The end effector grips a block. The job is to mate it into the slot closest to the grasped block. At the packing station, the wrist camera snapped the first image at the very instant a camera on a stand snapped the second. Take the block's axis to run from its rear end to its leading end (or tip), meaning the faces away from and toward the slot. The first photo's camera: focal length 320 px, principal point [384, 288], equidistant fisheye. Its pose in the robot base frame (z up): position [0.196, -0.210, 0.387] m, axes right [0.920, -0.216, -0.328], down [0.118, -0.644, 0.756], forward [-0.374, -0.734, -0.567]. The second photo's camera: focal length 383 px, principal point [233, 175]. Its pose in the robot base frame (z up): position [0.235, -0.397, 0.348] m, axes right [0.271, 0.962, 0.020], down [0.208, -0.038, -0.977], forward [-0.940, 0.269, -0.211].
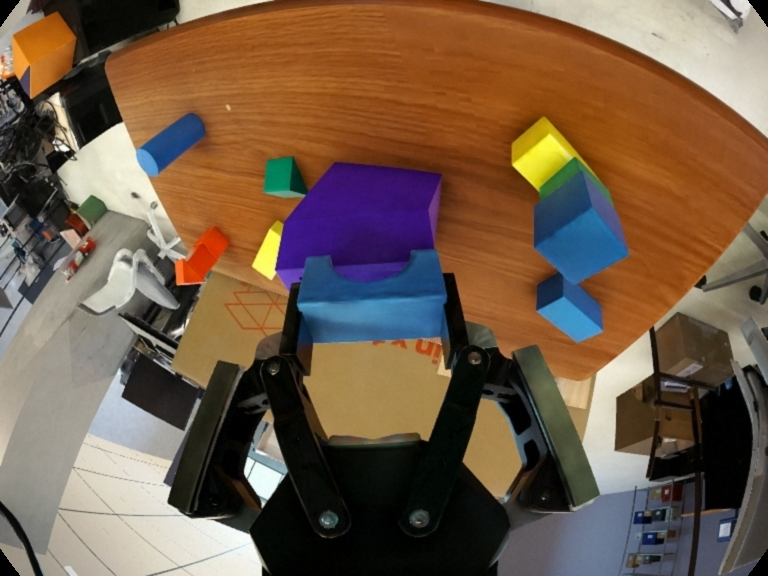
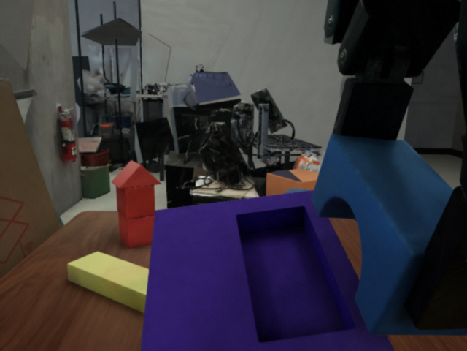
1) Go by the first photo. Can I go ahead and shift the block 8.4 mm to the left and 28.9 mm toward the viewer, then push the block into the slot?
No. That move goes the wrong way. Swing the block's rear end 13° away from the viewer, pivoting on its leading end. Shift the block 8.4 mm to the left and 28.9 mm away from the viewer. Then guide it straight in.
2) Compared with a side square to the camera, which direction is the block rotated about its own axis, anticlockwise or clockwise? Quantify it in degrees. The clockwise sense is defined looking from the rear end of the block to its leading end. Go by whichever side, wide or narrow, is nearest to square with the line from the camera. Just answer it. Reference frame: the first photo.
5° anticlockwise
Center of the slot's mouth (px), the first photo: [357, 287]
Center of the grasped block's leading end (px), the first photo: [373, 274]
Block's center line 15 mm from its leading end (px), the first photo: [373, 297]
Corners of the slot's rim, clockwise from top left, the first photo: [298, 277], [411, 269], [411, 297], [312, 302]
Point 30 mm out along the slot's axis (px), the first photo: [357, 336]
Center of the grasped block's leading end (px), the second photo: [374, 255]
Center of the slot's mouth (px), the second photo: [285, 261]
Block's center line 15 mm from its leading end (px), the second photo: [391, 221]
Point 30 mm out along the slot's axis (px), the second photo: [285, 196]
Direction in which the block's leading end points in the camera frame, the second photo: [-0.14, 0.84, 0.53]
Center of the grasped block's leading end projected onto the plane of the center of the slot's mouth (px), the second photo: [371, 275]
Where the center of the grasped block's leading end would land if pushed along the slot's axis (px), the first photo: [373, 258]
